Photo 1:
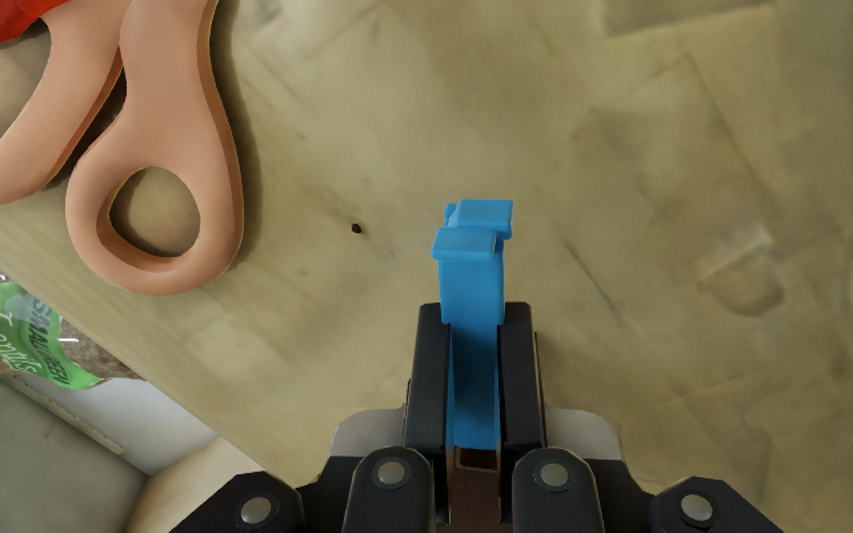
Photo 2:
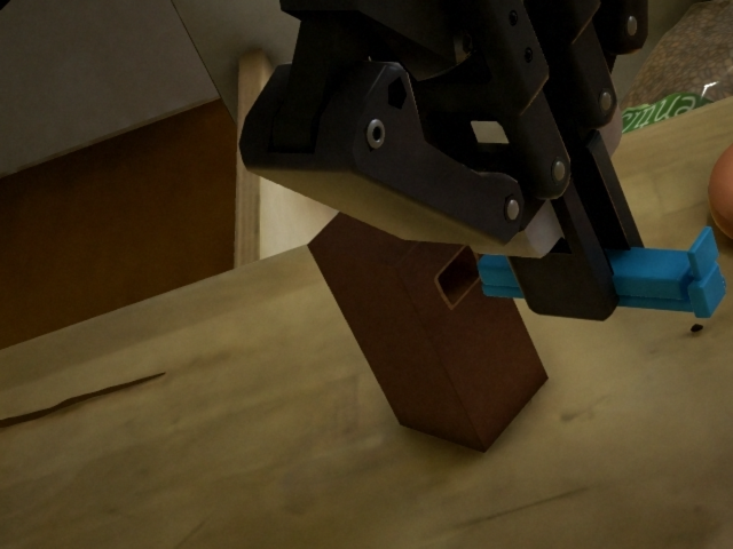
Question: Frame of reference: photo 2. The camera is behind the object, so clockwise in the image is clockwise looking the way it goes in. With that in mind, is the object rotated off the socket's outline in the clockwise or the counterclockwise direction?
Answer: It's rotated off in the clockwise direction.

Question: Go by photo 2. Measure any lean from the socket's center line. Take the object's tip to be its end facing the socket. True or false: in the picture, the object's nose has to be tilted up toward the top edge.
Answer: True

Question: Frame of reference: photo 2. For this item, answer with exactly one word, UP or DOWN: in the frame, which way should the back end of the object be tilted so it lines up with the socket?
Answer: DOWN

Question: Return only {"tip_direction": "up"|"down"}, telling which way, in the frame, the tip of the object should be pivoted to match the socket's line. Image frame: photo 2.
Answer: {"tip_direction": "up"}

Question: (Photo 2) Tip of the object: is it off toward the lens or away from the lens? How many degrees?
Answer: Toward the lens, 7°

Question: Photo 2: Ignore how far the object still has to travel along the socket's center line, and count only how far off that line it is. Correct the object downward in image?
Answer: Yes

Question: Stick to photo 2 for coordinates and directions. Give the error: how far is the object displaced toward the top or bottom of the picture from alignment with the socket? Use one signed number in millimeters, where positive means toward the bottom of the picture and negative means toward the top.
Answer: -4 mm

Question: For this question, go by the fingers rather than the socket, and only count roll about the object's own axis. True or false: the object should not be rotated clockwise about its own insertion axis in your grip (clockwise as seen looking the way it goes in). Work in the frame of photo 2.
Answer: True

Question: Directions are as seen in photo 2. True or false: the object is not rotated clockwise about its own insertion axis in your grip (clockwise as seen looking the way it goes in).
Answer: False
